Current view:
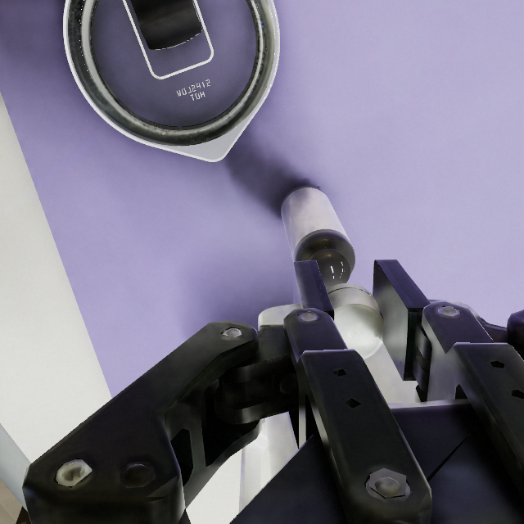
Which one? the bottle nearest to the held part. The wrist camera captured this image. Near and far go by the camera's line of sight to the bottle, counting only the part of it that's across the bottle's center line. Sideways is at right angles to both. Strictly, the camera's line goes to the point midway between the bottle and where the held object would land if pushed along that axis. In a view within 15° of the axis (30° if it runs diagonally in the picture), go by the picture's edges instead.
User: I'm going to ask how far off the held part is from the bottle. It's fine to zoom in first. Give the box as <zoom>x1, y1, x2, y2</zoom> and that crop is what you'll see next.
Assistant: <zoom>260, 220, 400, 360</zoom>
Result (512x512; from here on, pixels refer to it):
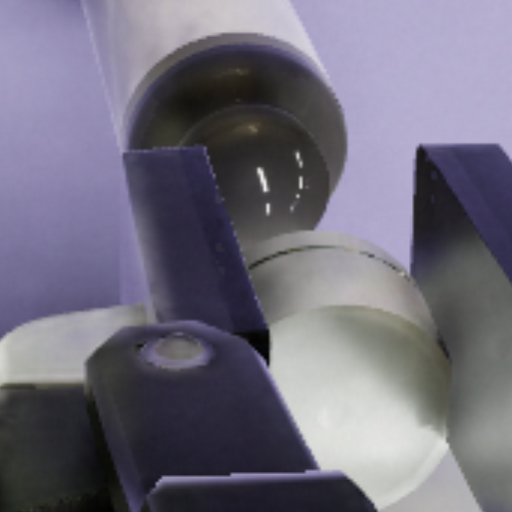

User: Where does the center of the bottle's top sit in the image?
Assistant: [252, 194]

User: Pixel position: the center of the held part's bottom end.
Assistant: [305, 338]

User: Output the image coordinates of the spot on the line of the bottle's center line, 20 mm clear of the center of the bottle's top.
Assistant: [289, 294]

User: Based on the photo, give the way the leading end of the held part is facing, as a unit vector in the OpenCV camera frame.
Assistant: [-0.04, -0.40, 0.92]

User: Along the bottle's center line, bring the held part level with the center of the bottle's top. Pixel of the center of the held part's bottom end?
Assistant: [247, 180]

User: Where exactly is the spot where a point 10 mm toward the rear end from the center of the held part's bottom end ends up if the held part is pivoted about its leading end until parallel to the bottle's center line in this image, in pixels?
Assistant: [329, 401]

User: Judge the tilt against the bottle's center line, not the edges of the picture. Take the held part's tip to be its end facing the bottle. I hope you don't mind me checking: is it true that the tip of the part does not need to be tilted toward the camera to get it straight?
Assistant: No

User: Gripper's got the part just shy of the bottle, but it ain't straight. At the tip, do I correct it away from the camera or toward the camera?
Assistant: Toward

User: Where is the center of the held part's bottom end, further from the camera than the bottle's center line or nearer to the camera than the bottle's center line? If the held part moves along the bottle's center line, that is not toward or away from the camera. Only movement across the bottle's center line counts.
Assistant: Nearer

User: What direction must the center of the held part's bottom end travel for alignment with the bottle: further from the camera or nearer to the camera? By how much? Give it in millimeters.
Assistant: Further, 1.7 mm
